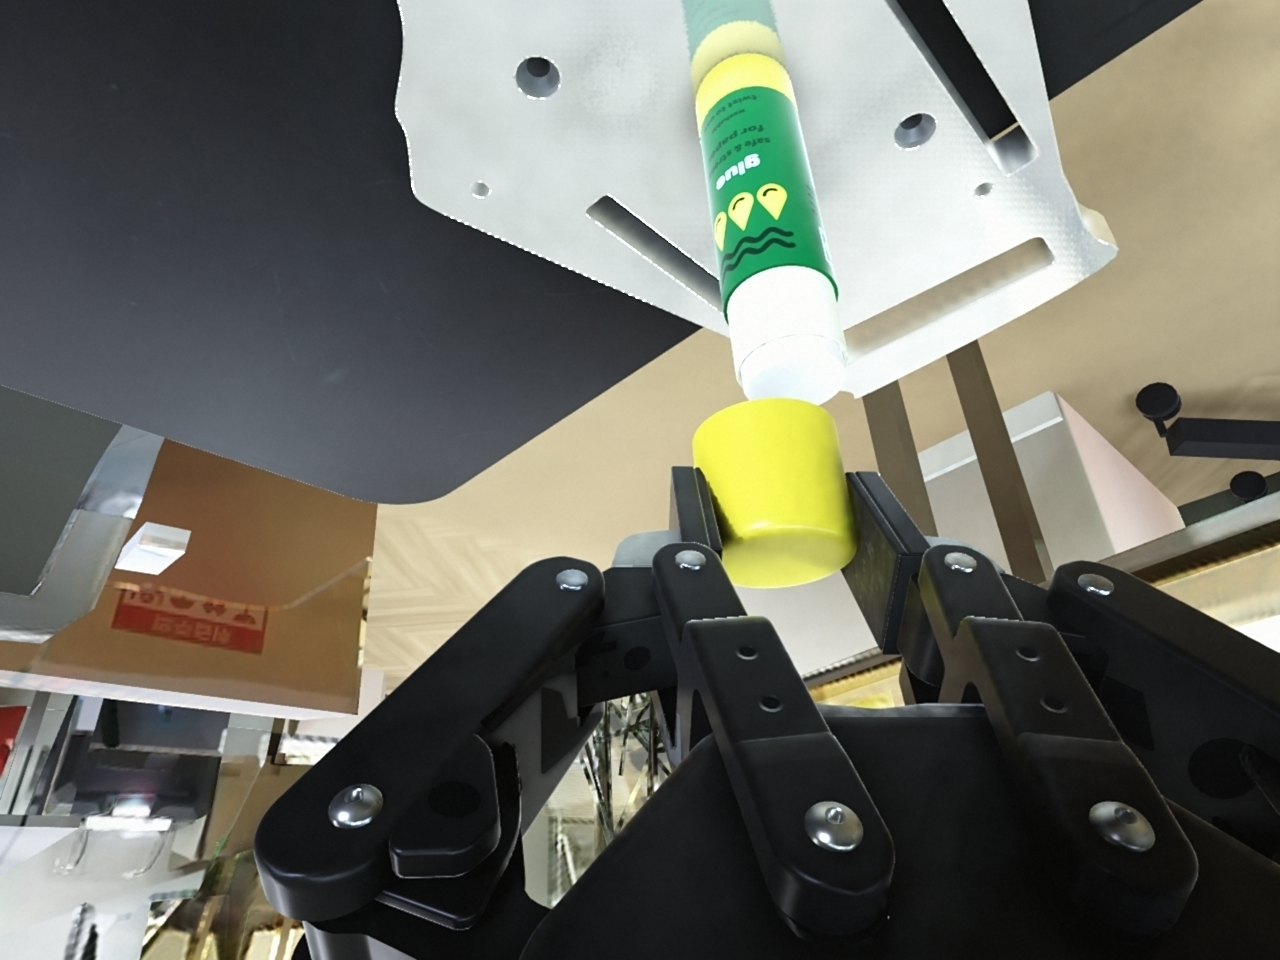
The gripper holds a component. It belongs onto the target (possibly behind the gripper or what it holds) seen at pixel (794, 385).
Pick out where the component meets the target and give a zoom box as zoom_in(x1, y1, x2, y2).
zoom_in(510, 130, 940, 560)
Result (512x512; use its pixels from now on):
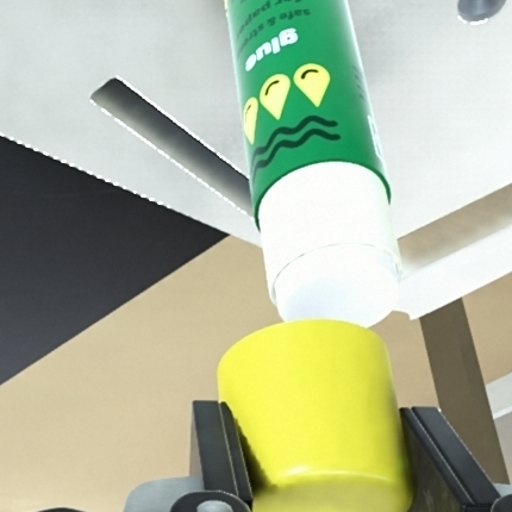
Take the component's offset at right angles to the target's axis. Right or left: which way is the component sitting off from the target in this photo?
left
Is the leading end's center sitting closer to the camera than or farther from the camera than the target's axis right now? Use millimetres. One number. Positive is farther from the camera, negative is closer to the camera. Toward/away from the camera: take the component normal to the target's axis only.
-10.4
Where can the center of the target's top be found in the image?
(339, 304)
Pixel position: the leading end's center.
(301, 367)
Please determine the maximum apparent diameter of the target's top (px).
124
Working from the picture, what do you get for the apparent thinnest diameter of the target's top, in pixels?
69
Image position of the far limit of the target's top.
(343, 337)
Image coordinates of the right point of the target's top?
(401, 293)
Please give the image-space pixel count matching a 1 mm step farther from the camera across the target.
2.8
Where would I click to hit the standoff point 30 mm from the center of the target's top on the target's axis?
(362, 434)
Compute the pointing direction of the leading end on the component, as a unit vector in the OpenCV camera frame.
[-0.04, -0.87, 0.50]
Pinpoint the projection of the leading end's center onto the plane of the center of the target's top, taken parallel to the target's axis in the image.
(289, 282)
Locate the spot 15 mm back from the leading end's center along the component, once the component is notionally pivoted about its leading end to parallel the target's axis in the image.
(312, 439)
